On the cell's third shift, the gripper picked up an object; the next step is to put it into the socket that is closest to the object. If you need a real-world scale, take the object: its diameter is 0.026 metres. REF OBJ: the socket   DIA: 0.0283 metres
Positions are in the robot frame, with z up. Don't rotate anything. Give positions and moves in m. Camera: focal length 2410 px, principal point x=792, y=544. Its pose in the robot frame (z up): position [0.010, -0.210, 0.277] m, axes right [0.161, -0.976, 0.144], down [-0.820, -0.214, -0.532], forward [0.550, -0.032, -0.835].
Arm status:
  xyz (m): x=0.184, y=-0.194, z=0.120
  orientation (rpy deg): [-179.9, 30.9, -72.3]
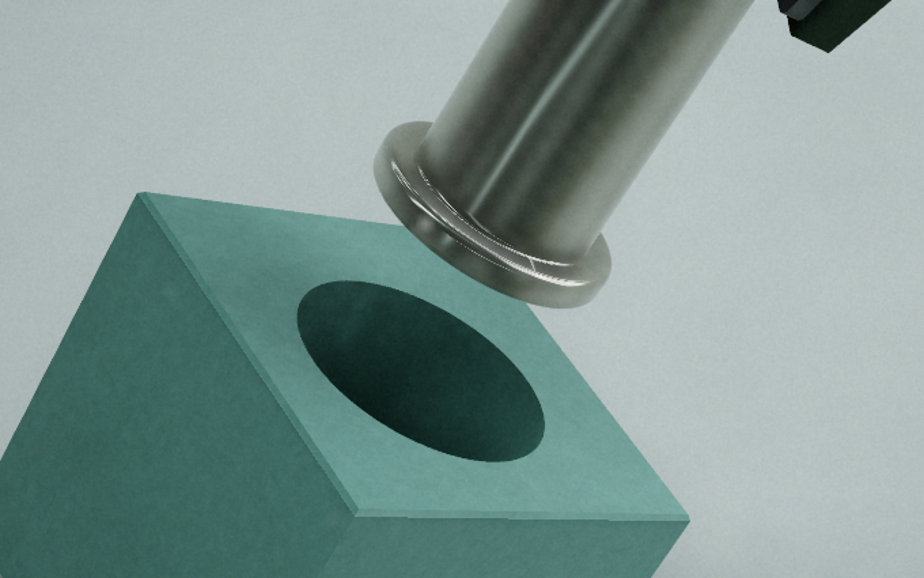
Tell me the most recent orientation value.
[-179.9, 30.9, -72.3]
